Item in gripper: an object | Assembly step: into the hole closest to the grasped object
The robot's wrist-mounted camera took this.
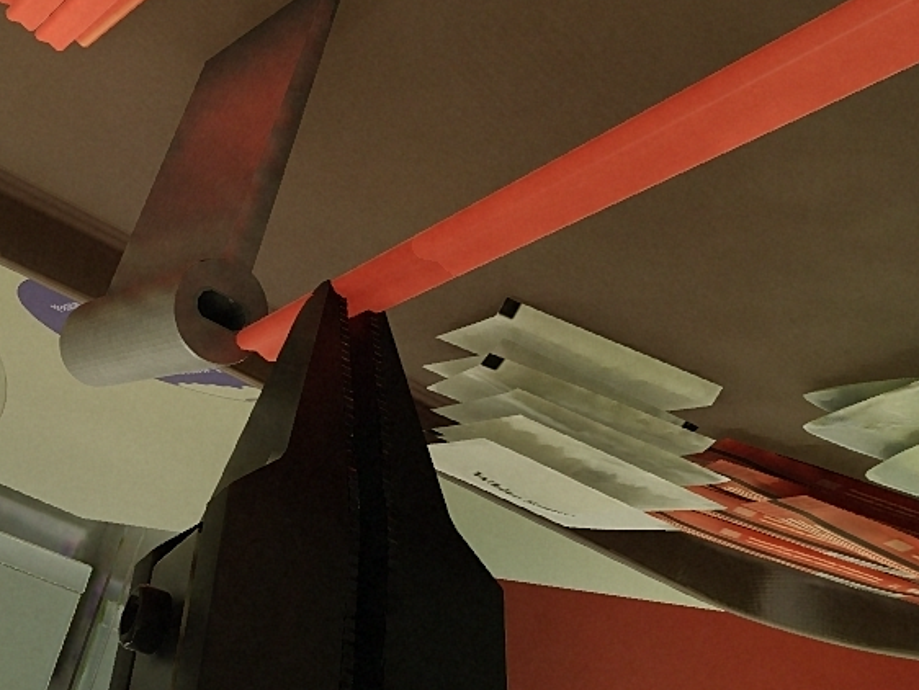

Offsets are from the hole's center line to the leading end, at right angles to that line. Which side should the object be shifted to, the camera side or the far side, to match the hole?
The camera side, 3.1 mm.
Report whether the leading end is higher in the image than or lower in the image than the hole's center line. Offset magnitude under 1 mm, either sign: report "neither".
Lower
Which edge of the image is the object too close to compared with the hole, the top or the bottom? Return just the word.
bottom
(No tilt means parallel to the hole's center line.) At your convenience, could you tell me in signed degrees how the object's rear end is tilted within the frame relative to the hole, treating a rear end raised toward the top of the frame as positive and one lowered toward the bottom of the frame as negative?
+7°
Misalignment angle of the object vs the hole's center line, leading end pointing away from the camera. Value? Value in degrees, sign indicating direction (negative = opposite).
0
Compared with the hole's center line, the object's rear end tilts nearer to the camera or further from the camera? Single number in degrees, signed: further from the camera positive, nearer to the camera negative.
0
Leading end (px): (258, 345)
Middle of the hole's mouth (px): (222, 310)
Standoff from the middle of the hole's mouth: 2.0 mm
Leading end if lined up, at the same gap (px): (228, 308)
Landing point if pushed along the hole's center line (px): (251, 346)
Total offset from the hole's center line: 6.3 mm
